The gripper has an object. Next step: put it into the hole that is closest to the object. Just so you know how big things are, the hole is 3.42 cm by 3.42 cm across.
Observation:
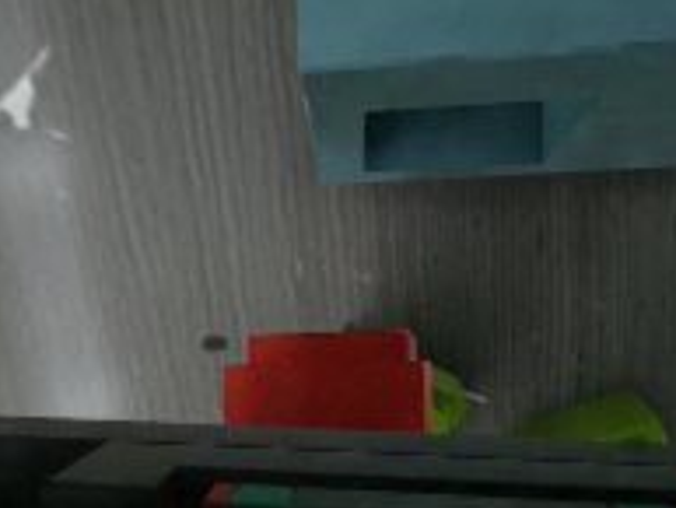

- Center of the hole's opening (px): x=464, y=140
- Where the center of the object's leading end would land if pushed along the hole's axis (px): x=332, y=146
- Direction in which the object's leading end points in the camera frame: [-0.03, -1.00, -0.05]

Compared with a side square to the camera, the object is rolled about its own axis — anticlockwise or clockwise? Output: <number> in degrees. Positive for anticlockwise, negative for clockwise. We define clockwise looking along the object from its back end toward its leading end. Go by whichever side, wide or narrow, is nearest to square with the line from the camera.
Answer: 9
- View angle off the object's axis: 87°
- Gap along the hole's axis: 32.7 mm

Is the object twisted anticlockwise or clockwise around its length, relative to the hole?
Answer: Anticlockwise

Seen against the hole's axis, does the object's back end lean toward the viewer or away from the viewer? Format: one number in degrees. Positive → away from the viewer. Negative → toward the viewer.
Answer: 0
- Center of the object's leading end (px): x=335, y=335
